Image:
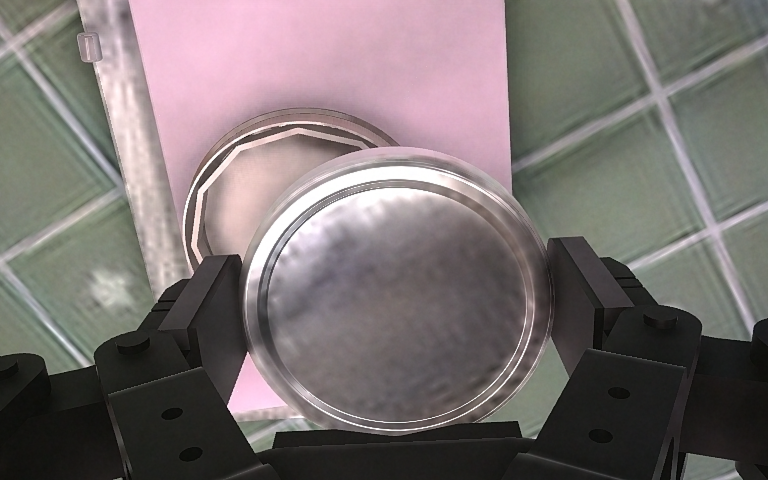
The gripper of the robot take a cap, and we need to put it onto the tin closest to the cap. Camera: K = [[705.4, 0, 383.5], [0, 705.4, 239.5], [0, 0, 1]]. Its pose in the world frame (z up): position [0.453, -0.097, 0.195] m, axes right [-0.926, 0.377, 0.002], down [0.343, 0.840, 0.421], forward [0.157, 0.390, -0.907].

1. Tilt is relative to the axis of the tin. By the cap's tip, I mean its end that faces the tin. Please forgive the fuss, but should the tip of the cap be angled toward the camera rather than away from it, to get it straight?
Yes
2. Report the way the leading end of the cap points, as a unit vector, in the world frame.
[0.02, 0.08, -1.00]
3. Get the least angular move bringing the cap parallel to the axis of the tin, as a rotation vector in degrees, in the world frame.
[-5, 1, 0]
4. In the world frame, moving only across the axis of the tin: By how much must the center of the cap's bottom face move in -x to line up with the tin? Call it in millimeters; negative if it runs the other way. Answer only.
-20
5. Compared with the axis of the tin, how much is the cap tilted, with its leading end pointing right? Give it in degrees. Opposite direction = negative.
1
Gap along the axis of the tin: 28 mm
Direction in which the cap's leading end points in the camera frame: [0.01, -0.34, 0.94]
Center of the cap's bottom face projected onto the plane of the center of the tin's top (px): x=393, y=242
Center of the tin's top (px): x=308, y=243
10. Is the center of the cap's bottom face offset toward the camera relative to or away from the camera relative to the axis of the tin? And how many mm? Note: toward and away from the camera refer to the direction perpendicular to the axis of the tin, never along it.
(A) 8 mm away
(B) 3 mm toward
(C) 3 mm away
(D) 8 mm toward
B
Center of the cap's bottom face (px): x=395, y=295
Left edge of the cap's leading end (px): x=244, y=280
